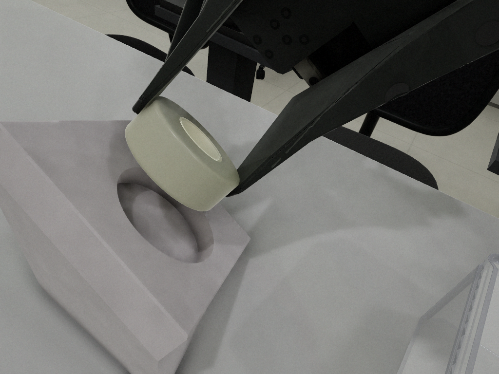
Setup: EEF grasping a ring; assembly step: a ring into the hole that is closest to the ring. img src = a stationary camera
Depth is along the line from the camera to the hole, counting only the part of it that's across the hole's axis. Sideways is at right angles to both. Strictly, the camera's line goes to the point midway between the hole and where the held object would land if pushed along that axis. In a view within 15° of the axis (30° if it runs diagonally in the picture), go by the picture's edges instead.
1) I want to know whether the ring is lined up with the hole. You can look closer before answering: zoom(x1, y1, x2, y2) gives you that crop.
zoom(0, 20, 260, 280)
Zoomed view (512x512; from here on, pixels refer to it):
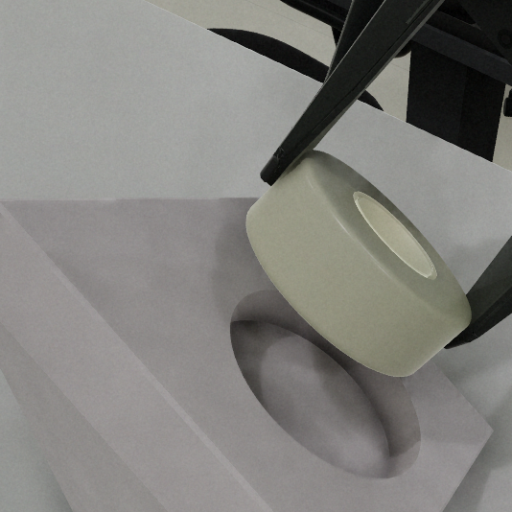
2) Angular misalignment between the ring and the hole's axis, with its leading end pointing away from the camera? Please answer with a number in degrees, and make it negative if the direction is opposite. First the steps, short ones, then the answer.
If it were straight, the ring would be seen about 65° from end-on
It's seen about 70° from end-on
Its rear end leans 70 - 65 = 5° away from the camera, so its leading end points towards the camera
So: -5
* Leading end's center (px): (336, 292)
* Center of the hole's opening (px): (334, 378)
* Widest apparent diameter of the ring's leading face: 231 px
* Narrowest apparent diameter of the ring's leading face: 78 px
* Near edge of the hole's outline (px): (287, 433)
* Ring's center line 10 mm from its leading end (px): (369, 260)
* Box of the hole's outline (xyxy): [230, 289, 420, 478]
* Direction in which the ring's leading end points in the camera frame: [-0.74, 0.64, 0.20]
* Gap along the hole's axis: 14.0 mm
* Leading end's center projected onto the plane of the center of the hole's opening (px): (294, 333)
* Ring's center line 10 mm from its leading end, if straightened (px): (367, 260)
